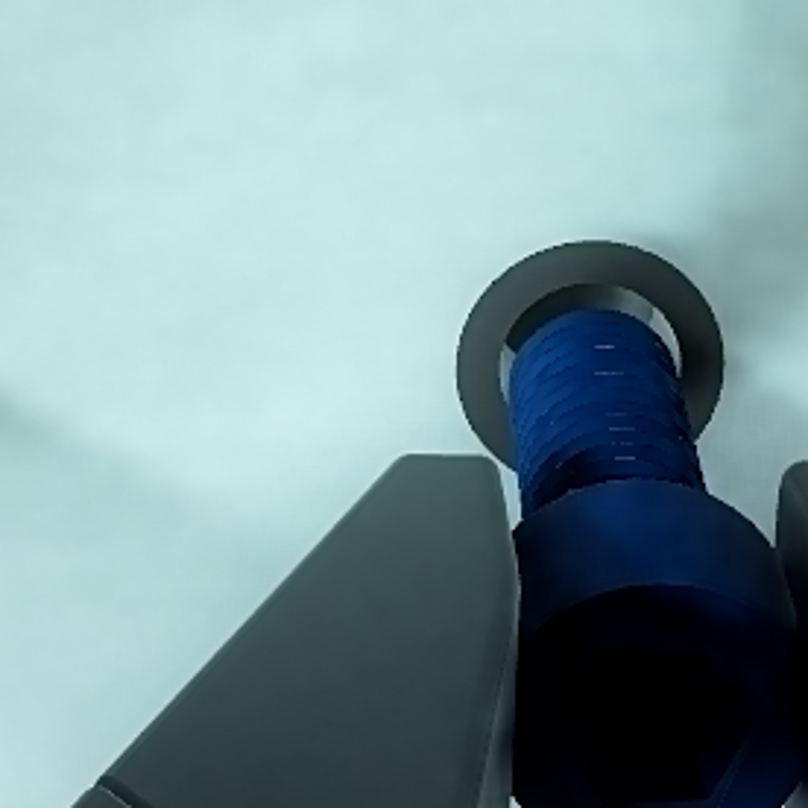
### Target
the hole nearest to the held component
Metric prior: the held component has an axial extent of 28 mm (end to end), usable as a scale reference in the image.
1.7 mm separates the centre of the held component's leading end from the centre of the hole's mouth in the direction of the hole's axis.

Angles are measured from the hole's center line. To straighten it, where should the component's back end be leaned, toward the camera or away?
It should be leaned toward the camera.
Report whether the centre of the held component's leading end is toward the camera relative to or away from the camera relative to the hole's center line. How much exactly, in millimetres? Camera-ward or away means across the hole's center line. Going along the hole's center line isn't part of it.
0 mm
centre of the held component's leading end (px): x=591, y=378
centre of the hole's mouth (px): x=590, y=368
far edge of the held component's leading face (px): x=609, y=451
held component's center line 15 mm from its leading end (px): x=621, y=542
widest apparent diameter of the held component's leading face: 169 px
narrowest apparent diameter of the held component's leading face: 150 px
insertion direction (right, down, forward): [-0.01, -0.25, 0.97]
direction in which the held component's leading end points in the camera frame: [0.00, -0.33, 0.94]
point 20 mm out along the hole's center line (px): x=637, y=556
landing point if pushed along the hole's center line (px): x=587, y=364
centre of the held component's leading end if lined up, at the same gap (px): x=593, y=382
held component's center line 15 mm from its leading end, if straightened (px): x=625, y=517
